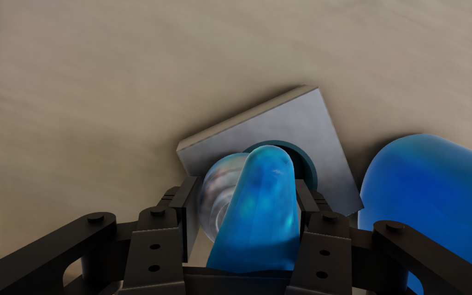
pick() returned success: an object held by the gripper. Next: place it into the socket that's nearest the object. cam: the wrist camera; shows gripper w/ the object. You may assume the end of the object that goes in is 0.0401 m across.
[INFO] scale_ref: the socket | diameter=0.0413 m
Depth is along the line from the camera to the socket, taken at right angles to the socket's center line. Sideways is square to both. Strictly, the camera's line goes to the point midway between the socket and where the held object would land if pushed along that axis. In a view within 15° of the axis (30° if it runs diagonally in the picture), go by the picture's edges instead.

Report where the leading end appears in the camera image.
(244, 192)

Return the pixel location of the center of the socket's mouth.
(272, 185)

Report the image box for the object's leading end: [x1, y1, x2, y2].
[202, 152, 286, 230]

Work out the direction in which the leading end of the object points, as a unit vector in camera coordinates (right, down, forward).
[0.04, -0.24, 0.97]

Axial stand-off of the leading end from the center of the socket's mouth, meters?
0.0050 m

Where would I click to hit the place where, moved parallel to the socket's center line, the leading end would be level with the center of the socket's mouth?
(242, 189)

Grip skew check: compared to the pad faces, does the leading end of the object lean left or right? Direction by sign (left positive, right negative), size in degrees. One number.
0

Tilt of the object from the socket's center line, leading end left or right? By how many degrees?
7° right

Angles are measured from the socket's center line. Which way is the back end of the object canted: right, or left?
It's canted left.

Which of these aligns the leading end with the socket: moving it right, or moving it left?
Right

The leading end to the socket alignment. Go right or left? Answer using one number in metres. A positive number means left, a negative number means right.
-0.0140
